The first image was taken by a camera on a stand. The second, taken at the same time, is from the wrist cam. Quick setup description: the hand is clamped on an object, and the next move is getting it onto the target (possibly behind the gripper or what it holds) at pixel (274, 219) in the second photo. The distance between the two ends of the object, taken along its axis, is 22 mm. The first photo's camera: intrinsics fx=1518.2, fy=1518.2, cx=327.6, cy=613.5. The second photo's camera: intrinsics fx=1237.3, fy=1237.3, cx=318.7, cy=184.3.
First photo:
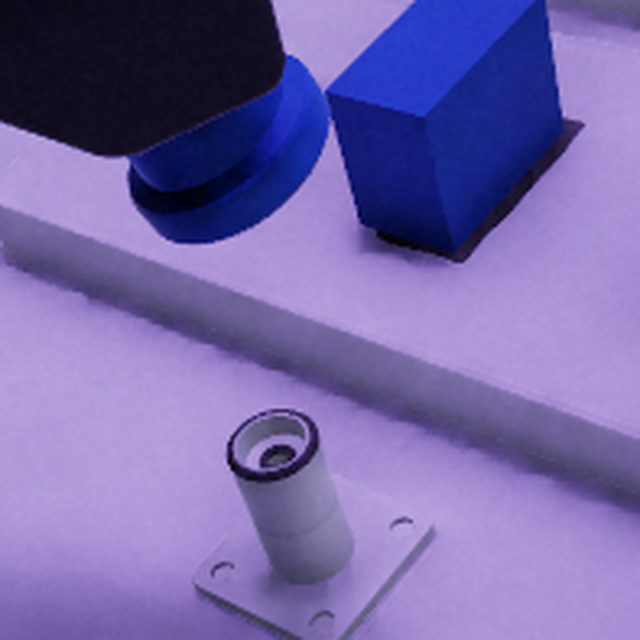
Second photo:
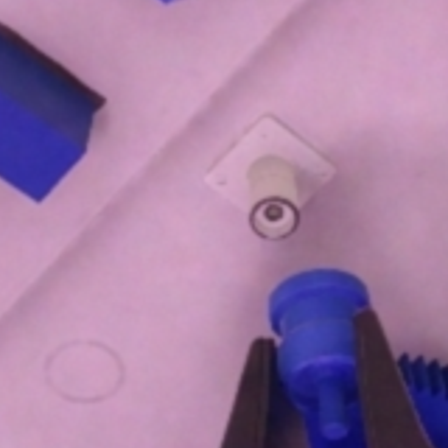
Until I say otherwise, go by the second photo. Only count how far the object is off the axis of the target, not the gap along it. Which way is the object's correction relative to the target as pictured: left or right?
Left
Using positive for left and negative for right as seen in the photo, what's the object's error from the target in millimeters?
-5.4 mm
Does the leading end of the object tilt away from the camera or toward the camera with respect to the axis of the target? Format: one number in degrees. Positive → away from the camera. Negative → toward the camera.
-17
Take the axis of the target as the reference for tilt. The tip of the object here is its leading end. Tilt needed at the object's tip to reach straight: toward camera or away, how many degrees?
Away, 17°
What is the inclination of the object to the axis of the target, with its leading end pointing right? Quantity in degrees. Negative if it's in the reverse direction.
-1
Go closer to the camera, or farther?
Farther.
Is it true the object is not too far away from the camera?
Yes
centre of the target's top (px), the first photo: (271, 441)
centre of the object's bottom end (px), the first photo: (240, 165)
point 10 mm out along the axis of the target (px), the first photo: (240, 358)
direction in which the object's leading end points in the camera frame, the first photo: [0.49, 0.48, 0.73]
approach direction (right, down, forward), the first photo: [0.22, 0.59, 0.77]
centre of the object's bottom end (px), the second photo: (317, 298)
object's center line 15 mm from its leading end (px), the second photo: (329, 385)
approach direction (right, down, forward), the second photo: [-0.08, -0.50, 0.86]
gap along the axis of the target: 31.2 mm
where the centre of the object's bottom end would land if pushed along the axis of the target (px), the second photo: (303, 189)
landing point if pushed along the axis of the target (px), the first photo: (340, 468)
